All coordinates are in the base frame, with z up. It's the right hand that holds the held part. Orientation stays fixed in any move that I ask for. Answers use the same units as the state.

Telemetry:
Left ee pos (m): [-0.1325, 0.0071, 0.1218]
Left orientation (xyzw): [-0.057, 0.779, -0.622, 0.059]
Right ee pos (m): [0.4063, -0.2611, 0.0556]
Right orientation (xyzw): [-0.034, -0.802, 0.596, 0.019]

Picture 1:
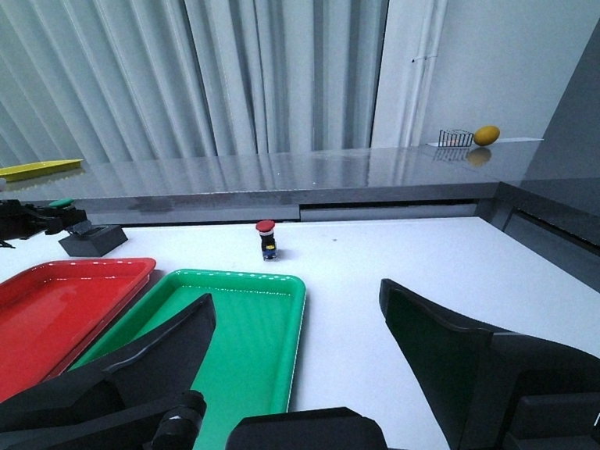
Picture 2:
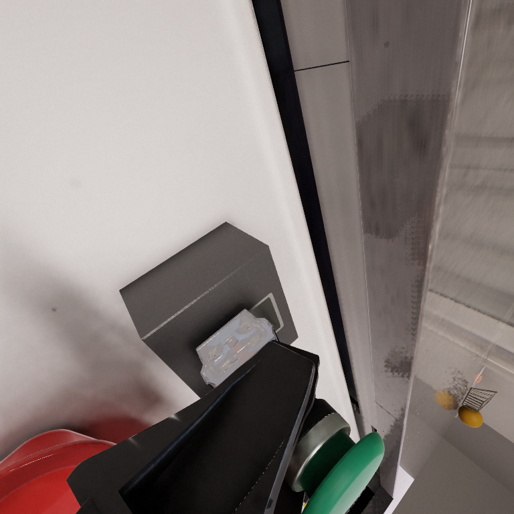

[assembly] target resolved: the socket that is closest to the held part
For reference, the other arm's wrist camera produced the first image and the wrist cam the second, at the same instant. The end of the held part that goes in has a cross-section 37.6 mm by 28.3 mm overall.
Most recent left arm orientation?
[-0.057, 0.779, -0.622, 0.059]

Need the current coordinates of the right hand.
[0.4063, -0.2611, 0.0556]

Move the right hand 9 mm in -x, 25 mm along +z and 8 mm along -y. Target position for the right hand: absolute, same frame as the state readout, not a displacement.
[0.3973, -0.2691, 0.0806]

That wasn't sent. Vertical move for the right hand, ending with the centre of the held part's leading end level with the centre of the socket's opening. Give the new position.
[0.4063, -0.2611, 0.0489]
